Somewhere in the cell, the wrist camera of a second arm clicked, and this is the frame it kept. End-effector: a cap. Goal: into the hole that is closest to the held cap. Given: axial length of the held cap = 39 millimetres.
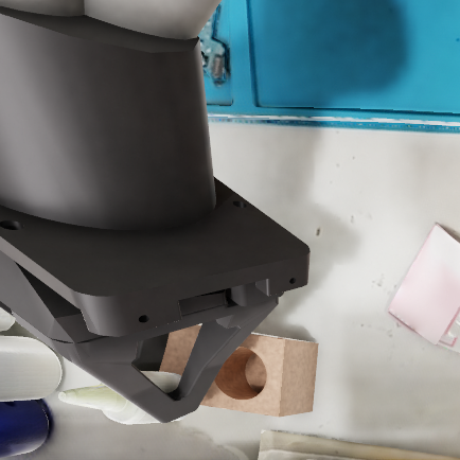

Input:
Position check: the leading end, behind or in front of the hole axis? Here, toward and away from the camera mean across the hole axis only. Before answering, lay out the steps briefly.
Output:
Leading end at (173, 396), hole at (240, 373)
Gap along the axis ≈ 24.9 mm
Pushed straight in, it lands at (214, 394)
Its miss has a component of 27.9 px away from the viewer
Scale that way ≈ 1.95 px/mm
Offset = 27.9 / 1.95 = 14.3 mm
Final answer: Behind

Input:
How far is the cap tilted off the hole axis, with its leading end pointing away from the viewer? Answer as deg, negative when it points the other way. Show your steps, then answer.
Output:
Leading end at (173, 396)
30 mm back along its center line: (93, 398)
If it were straight, that would be at (106, 401)
The difference has a component of 13.1 px away from the viewer
At about 2.62 px/mm, that's 13.1 / 2.62 = 5.0 mm
Its rear end leans asin(5.0 / 30) = 10° that way, so its leading end points toward the viewer
Final answer: -10

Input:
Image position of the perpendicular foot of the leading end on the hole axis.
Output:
(201, 373)
